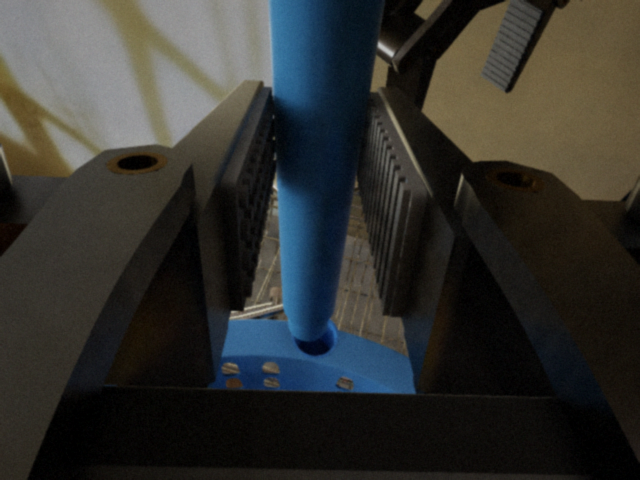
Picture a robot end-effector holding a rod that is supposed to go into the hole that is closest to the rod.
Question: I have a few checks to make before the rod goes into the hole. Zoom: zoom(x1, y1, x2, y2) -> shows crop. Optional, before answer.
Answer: zoom(250, 260, 380, 390)
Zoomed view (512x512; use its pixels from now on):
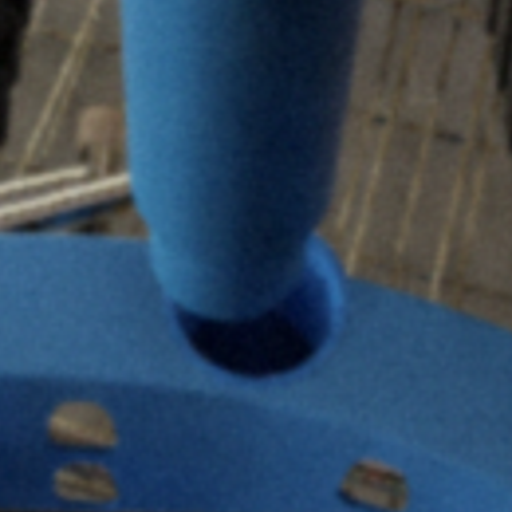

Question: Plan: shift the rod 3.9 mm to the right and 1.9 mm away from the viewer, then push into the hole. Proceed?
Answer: Yes. It's already straight, so go ahead.

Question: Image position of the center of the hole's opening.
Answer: (257, 297)

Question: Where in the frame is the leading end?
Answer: (228, 250)

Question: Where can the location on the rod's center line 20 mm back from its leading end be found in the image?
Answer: (233, 164)

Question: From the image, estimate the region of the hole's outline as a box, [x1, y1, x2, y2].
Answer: [176, 223, 337, 375]

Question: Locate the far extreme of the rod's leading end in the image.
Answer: (235, 182)

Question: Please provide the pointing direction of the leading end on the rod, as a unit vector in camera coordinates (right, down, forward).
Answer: [-0.05, 0.60, 0.80]

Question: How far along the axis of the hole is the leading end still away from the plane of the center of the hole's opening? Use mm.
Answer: 16.2 mm

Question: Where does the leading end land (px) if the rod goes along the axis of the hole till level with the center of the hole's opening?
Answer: (223, 308)

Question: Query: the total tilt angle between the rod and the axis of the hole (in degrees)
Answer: 1.1
